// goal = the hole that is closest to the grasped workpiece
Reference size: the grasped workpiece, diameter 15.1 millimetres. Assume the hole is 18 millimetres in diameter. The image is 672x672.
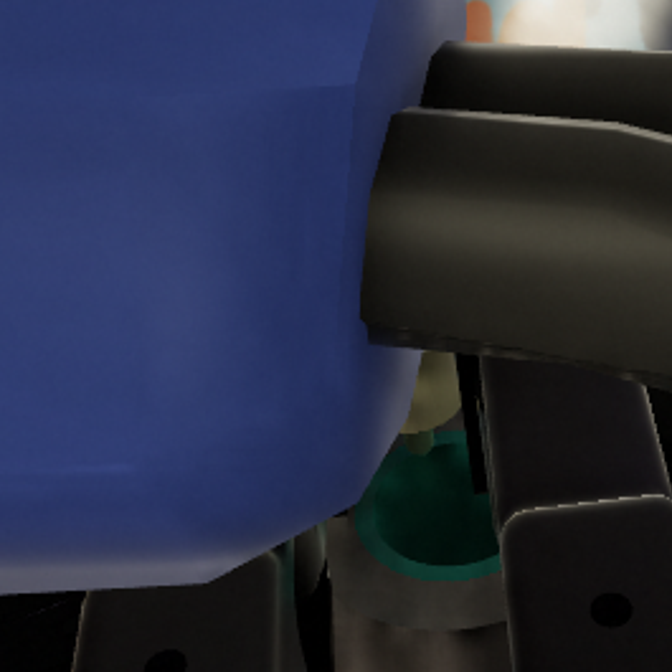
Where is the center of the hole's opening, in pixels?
(455, 501)
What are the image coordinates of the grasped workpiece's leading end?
(420, 451)
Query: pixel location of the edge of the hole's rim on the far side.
(445, 443)
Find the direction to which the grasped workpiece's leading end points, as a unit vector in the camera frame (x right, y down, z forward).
[0.11, 0.88, 0.45]
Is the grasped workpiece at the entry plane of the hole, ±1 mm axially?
Yes
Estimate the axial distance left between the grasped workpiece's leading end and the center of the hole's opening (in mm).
0.1 mm
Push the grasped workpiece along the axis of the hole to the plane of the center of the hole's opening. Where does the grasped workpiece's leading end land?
(420, 452)
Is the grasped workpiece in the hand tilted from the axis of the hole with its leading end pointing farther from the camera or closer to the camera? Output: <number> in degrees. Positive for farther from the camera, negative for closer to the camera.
-0.9
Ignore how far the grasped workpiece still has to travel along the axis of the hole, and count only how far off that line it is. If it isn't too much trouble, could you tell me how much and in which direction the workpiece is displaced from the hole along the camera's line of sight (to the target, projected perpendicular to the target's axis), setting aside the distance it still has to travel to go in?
8.3 mm away from the camera
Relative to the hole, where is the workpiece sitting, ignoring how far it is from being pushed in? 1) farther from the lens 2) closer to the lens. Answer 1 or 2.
1
